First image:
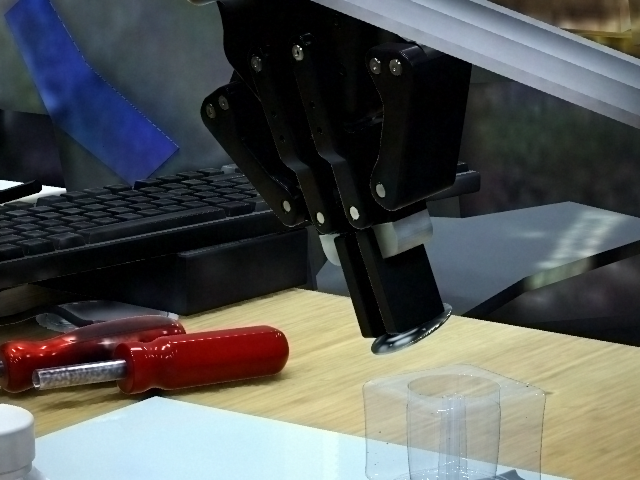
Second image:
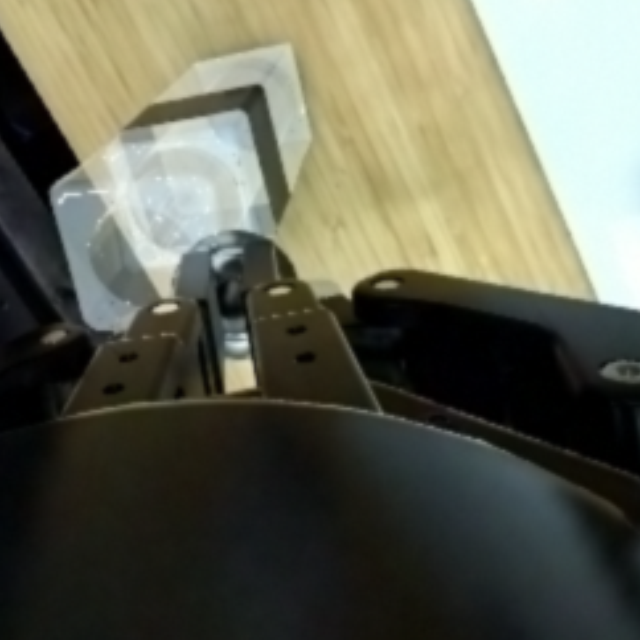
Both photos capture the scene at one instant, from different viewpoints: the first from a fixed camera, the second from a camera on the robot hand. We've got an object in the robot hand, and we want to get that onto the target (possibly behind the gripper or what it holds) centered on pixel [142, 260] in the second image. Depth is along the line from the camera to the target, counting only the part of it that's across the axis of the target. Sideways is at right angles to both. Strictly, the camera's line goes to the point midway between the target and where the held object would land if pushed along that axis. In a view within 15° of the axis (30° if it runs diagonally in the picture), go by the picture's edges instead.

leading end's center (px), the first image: [412, 330]
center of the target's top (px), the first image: [453, 385]
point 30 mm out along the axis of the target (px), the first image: [455, 299]
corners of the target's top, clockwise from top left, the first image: [358, 380], [466, 361], [551, 390], [440, 412]
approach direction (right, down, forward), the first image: [0.00, 0.98, 0.21]
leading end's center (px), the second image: [235, 294]
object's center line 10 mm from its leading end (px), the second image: [233, 299]
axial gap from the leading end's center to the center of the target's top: 12.9 mm
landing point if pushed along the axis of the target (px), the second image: [246, 268]
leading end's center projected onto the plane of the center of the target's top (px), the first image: [411, 366]
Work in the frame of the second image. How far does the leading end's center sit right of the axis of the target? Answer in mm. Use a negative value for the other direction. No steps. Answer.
25.1
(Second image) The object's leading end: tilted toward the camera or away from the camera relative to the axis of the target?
away
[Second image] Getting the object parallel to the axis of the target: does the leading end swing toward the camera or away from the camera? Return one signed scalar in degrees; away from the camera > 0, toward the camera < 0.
-28.7
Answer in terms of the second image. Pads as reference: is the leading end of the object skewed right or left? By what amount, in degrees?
right, 0.1 deg
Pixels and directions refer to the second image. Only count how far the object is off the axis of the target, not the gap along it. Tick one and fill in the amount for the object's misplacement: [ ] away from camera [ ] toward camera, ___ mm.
Toward camera, 13.4 mm
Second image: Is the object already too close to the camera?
Yes
